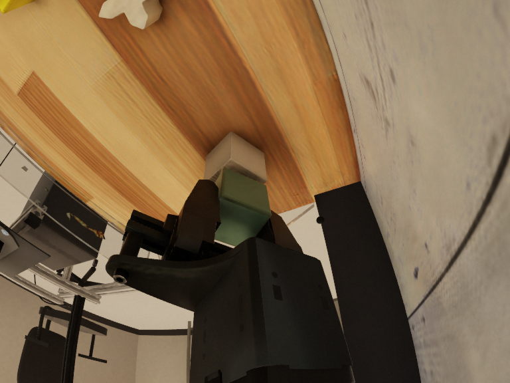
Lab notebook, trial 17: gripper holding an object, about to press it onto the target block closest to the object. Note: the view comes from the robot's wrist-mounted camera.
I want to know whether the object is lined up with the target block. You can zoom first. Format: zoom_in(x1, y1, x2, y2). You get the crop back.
zoom_in(150, 160, 300, 310)
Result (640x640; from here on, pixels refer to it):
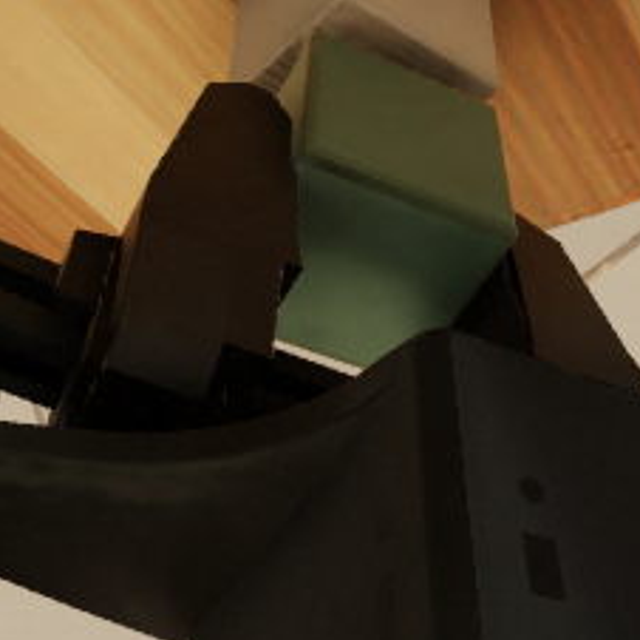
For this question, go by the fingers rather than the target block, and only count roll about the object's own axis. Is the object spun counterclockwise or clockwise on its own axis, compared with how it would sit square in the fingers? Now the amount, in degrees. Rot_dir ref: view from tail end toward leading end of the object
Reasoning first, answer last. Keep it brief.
Across its leading end, its midline runs from (269, 108) to (449, 180)
Square in the fingers, that would run from (270, 105) to (447, 183)
So it's rolled about 2° counterclockwise
Answer: 2° counterclockwise
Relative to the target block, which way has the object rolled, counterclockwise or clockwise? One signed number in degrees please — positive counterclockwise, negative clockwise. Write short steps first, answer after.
Across its leading end, its midline runs from (269, 108) to (449, 180)
Matched to the target block, that would run from (281, 91) to (436, 195)
So it's rolled about 13° counterclockwise
Answer: +13
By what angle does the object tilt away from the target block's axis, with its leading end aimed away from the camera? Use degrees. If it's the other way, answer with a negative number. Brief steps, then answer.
If it were straight, the object would be seen about 49° from end-on
It's seen about 35° from end-on
Its tail end leans 49 - 35 = 14° towards the camera, so its leading end points away from the camera
Answer: +14
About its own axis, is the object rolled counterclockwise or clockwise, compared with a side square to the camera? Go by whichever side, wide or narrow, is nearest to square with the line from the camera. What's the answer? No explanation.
clockwise
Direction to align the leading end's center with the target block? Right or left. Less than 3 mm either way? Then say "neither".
neither
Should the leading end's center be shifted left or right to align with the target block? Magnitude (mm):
0.1 mm left
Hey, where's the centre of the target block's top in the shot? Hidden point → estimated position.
(360, 100)
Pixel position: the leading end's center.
(361, 145)
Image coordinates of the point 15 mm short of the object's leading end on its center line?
(360, 210)
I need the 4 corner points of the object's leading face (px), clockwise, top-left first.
(314, 24), (499, 105), (402, 249), (230, 183)
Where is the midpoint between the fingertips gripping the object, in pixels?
(356, 206)
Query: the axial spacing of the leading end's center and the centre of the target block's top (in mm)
8.5
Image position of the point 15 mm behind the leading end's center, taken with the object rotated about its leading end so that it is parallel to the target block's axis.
(361, 229)
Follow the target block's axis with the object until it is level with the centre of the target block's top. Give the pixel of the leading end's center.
(361, 102)
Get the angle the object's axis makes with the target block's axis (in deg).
14
